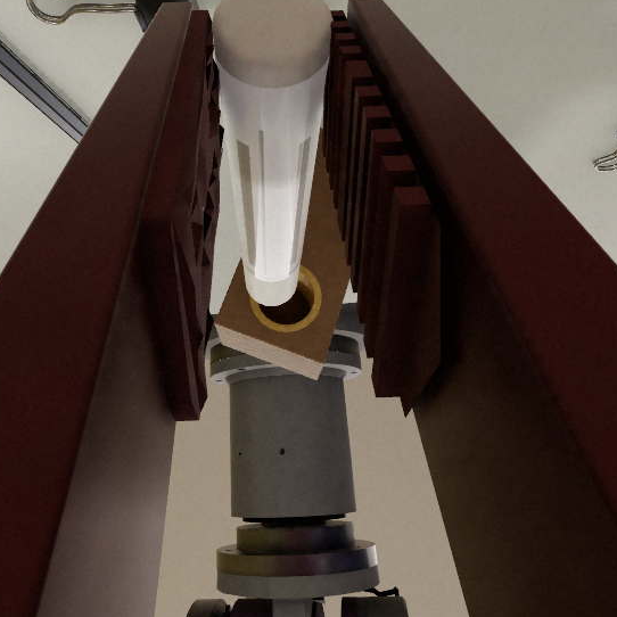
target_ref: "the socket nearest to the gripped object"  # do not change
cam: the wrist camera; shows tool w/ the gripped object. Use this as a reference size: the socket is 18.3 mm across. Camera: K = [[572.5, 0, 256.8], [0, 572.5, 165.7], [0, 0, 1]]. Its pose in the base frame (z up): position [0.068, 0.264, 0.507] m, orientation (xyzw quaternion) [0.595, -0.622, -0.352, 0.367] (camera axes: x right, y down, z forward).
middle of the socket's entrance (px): (285,295)
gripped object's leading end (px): (271,281)
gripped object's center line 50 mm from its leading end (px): (271,209)
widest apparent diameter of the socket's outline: 58 px
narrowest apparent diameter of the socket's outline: 56 px
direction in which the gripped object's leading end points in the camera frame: [0.02, 0.47, 0.88]
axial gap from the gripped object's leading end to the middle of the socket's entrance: 22.9 mm
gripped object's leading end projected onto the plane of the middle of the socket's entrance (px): (271,303)
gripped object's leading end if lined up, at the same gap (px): (287,272)
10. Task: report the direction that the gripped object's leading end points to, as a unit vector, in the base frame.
[-1.00, 0.00, -0.01]
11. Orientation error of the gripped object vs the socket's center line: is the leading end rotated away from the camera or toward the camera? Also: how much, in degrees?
away, 1°
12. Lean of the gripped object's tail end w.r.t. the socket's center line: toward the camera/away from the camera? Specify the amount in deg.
toward, 1°
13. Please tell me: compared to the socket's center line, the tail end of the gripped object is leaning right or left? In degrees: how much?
0°
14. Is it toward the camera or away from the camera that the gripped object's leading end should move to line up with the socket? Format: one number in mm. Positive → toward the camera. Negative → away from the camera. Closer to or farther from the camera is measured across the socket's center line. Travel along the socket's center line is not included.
-2.7
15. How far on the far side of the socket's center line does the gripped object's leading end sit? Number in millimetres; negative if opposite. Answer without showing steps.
-2.7
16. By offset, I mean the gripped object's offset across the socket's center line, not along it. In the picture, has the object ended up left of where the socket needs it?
Yes
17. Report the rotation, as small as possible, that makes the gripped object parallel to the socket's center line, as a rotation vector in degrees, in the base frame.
[0, 1, 0]
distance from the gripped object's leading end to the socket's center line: 5.2 mm
